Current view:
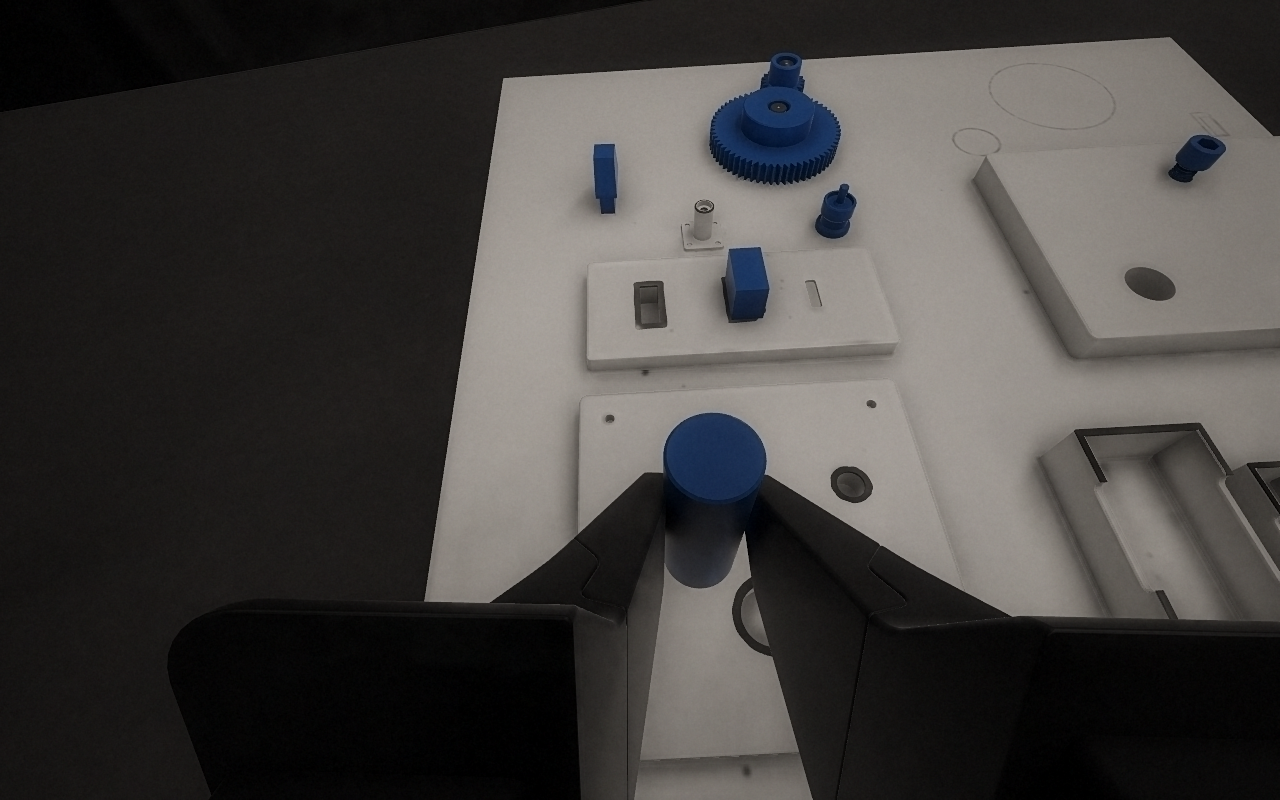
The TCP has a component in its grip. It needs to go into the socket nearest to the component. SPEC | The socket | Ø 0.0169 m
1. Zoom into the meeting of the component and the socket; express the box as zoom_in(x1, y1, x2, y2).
zoom_in(450, 340, 820, 710)
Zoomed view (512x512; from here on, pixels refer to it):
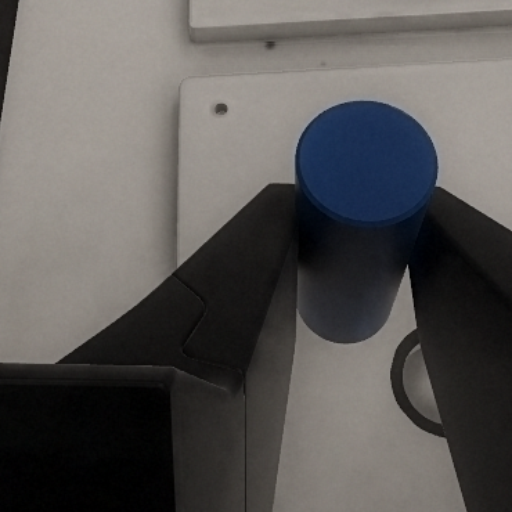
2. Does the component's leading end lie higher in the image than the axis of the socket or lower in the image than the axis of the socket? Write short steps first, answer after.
Lower end at (343, 295), socket at (444, 379)
Gap along the axis ≈ 39.7 mm
Pushed straight in, it lands at (334, 351)
Its miss has a component of 29.6 px up in the image
Scale that way ≈ 5.04 px/mm
Offset = 29.6 / 5.04 = 5.9 mm
Answer: Higher
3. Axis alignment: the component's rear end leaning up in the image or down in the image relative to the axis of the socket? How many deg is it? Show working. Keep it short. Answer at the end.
Lower end at (343, 295)
30 mm back along its center line: (354, 225)
If it were straight, that would be at (354, 229)
The difference has a component of 3.6 px up in the image
At about 7.08 px/mm, that's 3.6 / 7.08 = 0.5 mm
Its rear end leans asin(0.5 / 30) = 1° that way, so its lower end points down in the image
Answer: Up, 1°
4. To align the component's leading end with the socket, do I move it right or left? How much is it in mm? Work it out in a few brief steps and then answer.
Lower end at (343, 295), socket at (444, 379)
Gap along the axis ≈ 39.7 mm
Pushed straight in, it lands at (334, 351)
Its miss has a component of 107.9 px left
Scale that way ≈ 4.85 px/mm
Offset = 107.9 / 4.85 = 22.2 mm
Answer: Right, 22.2 mm
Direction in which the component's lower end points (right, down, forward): [0.04, 0.54, 0.84]
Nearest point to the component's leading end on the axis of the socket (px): (483, 329)
